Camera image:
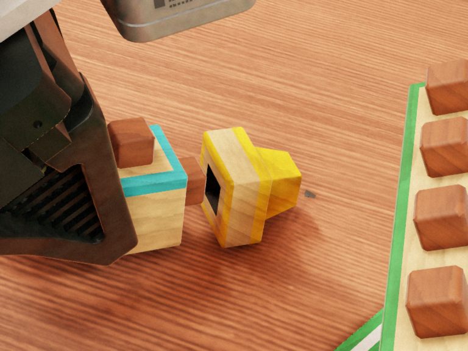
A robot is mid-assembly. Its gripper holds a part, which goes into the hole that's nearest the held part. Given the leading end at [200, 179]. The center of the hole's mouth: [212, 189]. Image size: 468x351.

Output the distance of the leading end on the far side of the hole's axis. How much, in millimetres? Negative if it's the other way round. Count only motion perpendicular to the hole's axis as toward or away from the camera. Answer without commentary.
-6.2
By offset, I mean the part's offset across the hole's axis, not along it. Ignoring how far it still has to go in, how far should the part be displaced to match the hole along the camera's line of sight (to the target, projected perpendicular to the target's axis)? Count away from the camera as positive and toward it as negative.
+6.2 mm
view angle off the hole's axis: 72 deg
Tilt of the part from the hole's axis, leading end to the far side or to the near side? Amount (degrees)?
far side, 1 deg
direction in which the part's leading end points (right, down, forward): [0.93, -0.15, 0.35]
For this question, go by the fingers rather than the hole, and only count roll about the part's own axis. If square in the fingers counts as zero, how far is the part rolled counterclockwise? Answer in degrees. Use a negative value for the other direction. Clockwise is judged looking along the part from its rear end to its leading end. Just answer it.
1
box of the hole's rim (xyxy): [203, 162, 220, 217]
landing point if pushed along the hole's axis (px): [215, 177]
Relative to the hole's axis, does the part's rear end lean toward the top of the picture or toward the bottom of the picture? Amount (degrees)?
down, 1 deg
